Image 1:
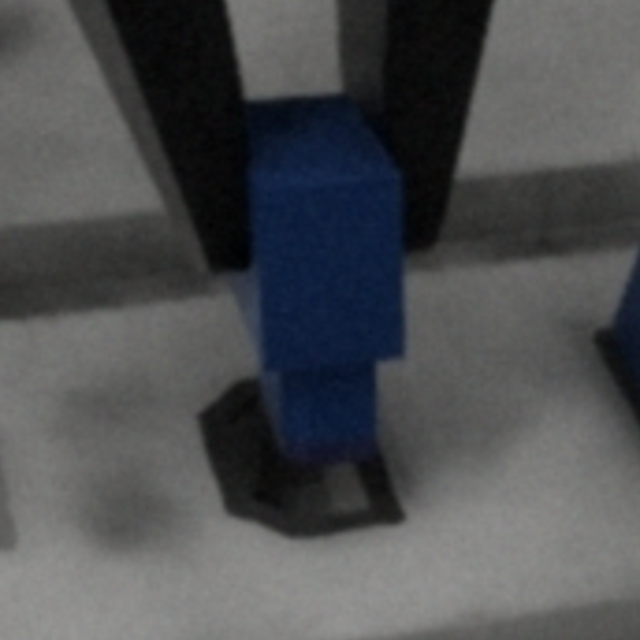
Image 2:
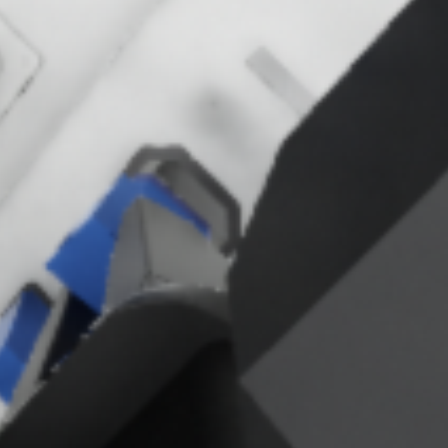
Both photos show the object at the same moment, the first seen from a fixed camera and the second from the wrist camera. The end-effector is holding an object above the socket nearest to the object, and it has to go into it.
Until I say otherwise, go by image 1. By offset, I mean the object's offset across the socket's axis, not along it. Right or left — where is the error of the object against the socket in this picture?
Right

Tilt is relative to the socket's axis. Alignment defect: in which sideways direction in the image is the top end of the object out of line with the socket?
Left

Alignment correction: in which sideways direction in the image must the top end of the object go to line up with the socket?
Right

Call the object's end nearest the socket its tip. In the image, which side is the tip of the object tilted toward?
Right

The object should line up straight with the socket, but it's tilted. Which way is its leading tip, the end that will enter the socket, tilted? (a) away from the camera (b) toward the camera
b
